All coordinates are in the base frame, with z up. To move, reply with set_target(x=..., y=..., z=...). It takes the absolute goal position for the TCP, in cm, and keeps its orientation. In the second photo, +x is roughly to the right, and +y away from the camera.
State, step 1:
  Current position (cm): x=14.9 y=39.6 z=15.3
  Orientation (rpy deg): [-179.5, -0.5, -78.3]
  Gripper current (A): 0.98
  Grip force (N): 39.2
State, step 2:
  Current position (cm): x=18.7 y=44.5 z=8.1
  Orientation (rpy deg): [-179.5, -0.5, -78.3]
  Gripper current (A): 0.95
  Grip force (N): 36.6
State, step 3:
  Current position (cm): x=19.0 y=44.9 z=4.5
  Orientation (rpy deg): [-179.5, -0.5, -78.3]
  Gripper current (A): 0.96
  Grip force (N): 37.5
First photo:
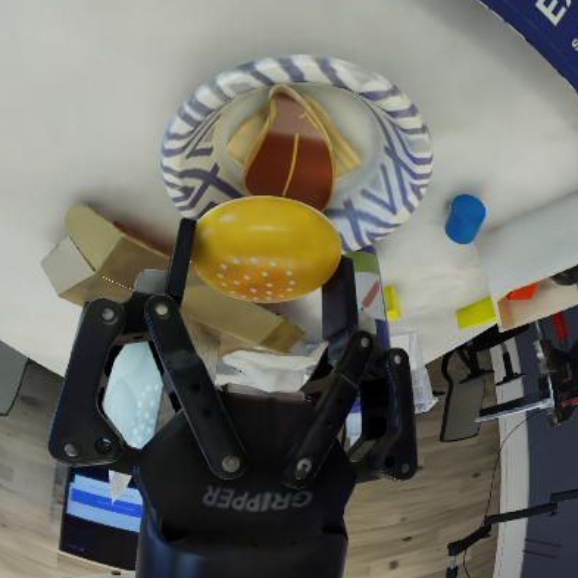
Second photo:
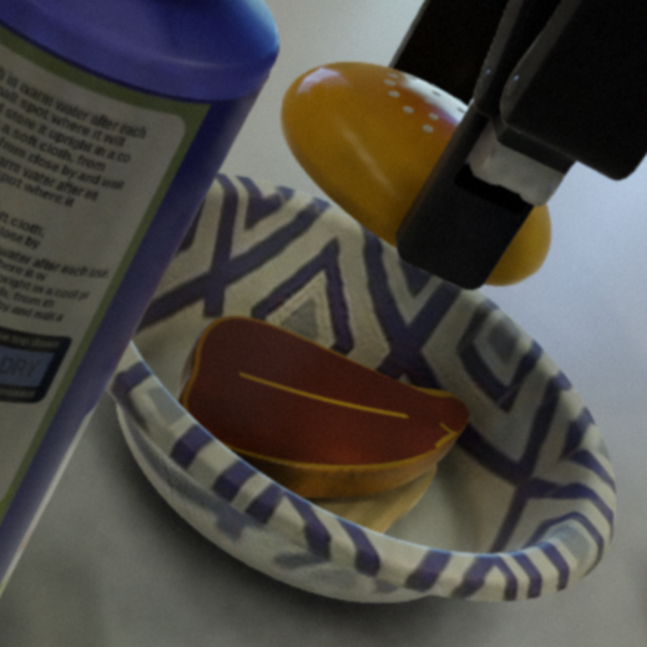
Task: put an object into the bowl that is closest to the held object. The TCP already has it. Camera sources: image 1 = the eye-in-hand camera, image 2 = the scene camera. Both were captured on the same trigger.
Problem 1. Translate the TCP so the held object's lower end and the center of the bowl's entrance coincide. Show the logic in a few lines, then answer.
Now at x=19.0 y=44.9 z=4.5
Move by x=1.0 y=-1.4 z=-3.7
x: 19.0 + 1.0 = 20.0
y: 44.9 - 1.4 = 43.5
z: 4.5 - 3.7 = 0.8
=> set_target(x=20.0, y=43.5, z=0.8)
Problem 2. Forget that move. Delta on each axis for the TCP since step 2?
x=0.3 y=0.4 z=-3.6
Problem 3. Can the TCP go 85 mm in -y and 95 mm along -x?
set_target(x=9.5, y=36.4, z=4.5)
